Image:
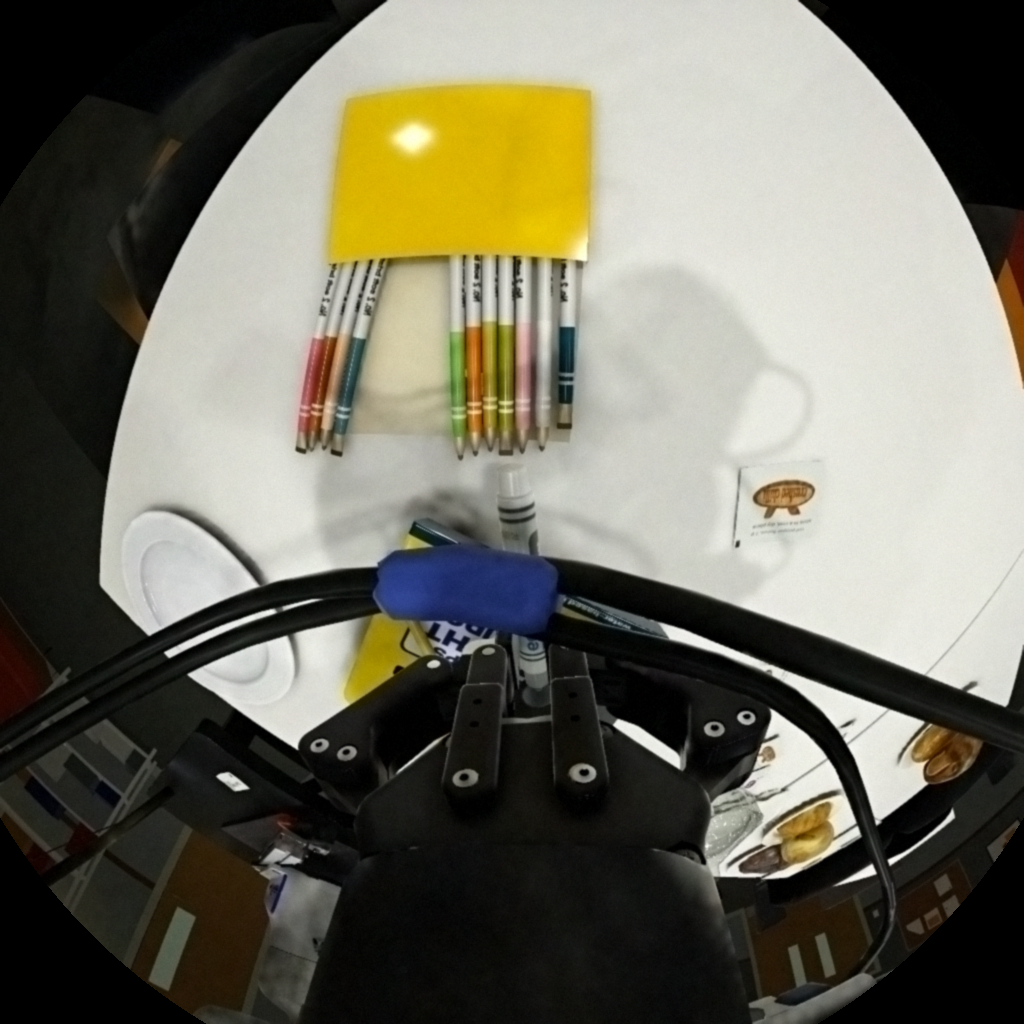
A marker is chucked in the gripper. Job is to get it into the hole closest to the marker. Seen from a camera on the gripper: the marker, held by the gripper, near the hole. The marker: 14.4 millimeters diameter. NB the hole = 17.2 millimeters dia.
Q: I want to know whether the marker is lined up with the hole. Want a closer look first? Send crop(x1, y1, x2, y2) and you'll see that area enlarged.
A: crop(480, 630, 590, 740)
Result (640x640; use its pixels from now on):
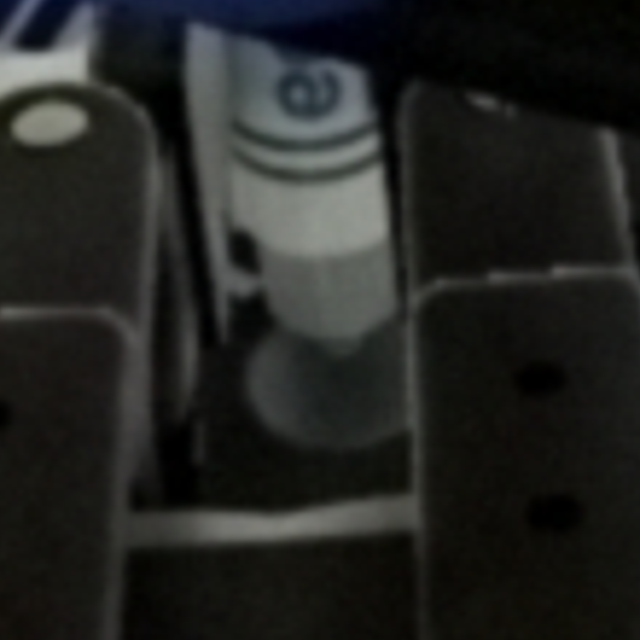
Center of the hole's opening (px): [348, 365]
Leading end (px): [343, 350]
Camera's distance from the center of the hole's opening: 20.8 cm
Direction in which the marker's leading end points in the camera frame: [0.12, 0.92, 0.38]
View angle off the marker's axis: 43 deg
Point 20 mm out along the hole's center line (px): [292, 207]
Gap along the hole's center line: 1 mm
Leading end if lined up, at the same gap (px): [344, 355]
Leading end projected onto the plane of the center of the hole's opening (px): [347, 359]
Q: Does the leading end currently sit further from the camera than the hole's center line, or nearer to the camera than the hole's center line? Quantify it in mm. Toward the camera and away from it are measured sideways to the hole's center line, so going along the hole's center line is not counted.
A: Further, 1 mm
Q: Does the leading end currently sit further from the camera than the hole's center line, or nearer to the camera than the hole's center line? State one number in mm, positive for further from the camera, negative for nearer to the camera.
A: 1
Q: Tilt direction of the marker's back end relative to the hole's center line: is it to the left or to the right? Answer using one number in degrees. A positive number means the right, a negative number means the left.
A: 8
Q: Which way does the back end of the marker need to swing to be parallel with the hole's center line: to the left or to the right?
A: Left
